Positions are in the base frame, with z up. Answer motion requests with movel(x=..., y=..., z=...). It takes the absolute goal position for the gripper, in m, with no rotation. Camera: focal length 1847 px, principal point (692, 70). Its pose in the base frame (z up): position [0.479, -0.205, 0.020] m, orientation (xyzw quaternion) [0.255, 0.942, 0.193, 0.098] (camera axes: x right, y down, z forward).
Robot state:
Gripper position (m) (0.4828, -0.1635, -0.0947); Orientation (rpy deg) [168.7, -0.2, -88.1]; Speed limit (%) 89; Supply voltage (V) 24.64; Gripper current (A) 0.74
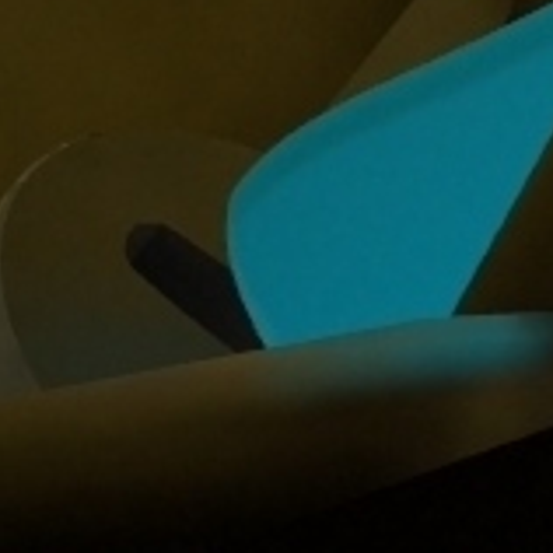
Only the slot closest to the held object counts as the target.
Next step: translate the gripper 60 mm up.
movel(x=0.4828, y=-0.1635, z=-0.0347)
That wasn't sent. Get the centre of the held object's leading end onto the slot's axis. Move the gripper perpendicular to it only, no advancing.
movel(x=0.4826, y=-0.1630, z=-0.0965)
